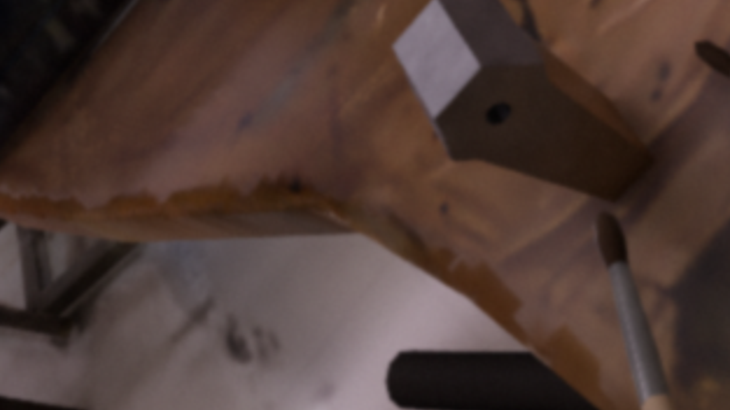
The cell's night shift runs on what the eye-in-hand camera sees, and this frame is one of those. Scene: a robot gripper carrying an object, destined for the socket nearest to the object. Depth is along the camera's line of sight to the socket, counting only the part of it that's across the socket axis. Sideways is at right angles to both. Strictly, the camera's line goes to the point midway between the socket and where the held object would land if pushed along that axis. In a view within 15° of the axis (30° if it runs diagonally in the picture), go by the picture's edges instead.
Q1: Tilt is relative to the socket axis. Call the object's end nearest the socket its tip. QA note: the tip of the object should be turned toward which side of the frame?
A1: Left
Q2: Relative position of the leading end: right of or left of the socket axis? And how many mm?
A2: Right, 8 mm
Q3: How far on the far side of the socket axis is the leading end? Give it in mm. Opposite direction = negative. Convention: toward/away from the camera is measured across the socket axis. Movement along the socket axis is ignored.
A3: 7
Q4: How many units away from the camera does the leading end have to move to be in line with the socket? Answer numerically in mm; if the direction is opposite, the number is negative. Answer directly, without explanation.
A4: -7
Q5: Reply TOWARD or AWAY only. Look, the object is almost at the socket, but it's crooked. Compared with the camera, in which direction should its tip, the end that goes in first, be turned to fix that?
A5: TOWARD
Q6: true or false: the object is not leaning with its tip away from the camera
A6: false
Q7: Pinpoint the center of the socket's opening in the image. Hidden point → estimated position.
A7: x=498, y=113
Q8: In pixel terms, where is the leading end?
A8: x=602, y=210
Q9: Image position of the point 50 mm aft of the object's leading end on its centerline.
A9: x=654, y=391
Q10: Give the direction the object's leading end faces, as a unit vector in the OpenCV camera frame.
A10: [-0.16, -0.60, 0.78]
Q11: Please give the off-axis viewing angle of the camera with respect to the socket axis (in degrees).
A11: 48°
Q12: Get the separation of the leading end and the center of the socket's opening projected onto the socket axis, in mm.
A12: 35 mm
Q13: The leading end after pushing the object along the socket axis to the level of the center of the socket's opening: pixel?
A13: x=536, y=112
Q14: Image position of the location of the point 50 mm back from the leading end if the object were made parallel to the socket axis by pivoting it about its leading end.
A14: x=721, y=388
